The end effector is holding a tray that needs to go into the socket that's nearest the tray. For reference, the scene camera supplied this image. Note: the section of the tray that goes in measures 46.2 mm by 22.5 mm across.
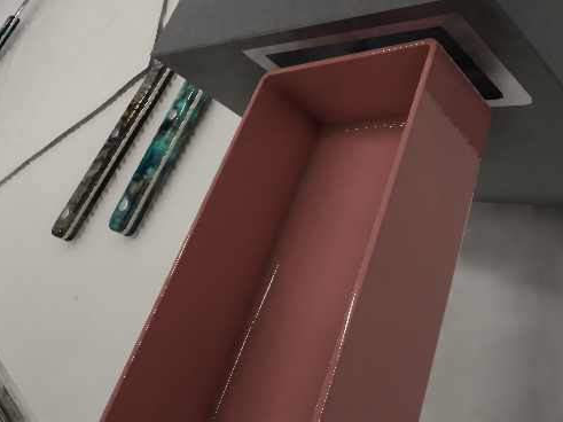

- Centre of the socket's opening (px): (378, 75)
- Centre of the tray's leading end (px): (374, 87)
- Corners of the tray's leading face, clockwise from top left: (264, 70), (438, 35), (497, 106), (327, 126)
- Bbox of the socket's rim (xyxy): [264, 25, 508, 110]
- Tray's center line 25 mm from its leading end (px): (335, 196)
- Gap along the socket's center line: 0.0028 m
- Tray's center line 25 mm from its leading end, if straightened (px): (334, 199)
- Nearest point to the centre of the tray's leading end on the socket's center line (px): (374, 87)
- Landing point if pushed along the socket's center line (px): (378, 76)

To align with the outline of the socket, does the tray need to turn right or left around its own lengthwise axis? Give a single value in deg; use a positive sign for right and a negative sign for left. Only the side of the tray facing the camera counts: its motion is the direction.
-1

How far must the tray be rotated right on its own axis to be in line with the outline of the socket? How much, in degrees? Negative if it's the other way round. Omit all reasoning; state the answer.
-1

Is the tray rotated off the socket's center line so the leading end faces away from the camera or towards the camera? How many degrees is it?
5° away

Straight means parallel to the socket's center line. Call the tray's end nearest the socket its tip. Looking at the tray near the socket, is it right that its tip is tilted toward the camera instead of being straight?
No

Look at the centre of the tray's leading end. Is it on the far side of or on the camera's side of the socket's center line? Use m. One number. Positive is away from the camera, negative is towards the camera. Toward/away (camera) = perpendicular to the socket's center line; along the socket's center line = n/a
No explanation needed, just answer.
0.0002
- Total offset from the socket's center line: 0.0002 m
